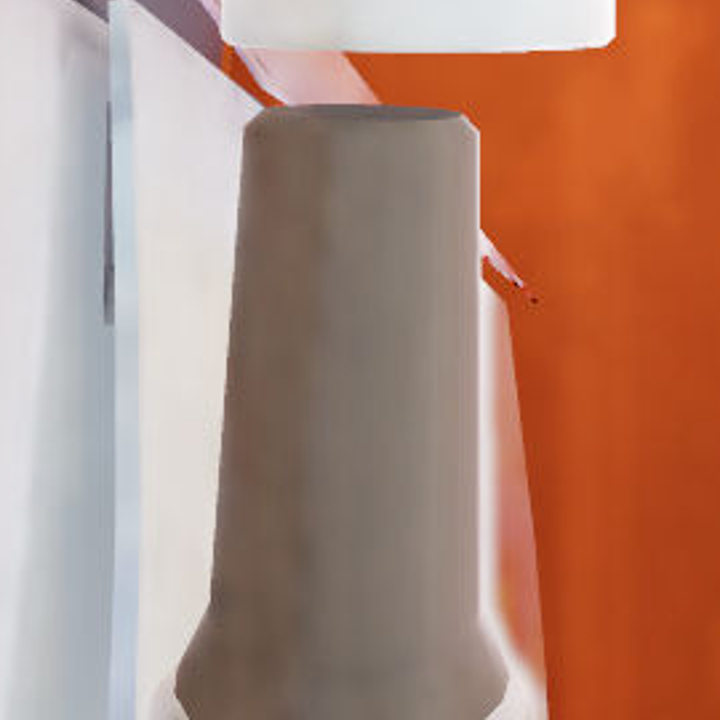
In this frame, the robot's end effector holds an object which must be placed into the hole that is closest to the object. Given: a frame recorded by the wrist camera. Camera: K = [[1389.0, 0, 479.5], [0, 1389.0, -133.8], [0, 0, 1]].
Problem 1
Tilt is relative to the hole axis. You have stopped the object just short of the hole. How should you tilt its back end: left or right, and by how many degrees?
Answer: Right, 1.8°
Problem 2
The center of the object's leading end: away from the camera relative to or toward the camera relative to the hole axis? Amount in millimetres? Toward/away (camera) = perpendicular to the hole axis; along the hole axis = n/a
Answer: Hard to tell from this view: somewhere between 12.0 mm toward and 1.0 mm toward. I'd look again from closer, or from another side.
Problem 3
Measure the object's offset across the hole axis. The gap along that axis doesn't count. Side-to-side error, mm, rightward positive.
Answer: -2.1 mm
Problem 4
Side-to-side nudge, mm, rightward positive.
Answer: 2.1 mm
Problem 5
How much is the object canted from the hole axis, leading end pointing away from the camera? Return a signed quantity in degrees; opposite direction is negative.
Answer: +0.2
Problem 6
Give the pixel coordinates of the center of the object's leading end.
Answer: x=362, y=112
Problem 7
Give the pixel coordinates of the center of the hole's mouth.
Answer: x=418, y=41
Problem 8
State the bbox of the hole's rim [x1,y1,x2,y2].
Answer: [248, 35, 586, 48]
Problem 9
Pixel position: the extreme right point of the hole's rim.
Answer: x=587, y=39
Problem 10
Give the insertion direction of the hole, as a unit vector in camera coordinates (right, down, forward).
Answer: [0.00, -1.00, 0.09]
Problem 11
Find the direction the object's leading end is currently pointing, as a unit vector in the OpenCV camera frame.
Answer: [0.03, -1.00, 0.09]
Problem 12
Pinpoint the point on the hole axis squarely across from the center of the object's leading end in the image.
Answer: x=418, y=101
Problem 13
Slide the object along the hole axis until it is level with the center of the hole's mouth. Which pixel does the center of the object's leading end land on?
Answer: x=362, y=46
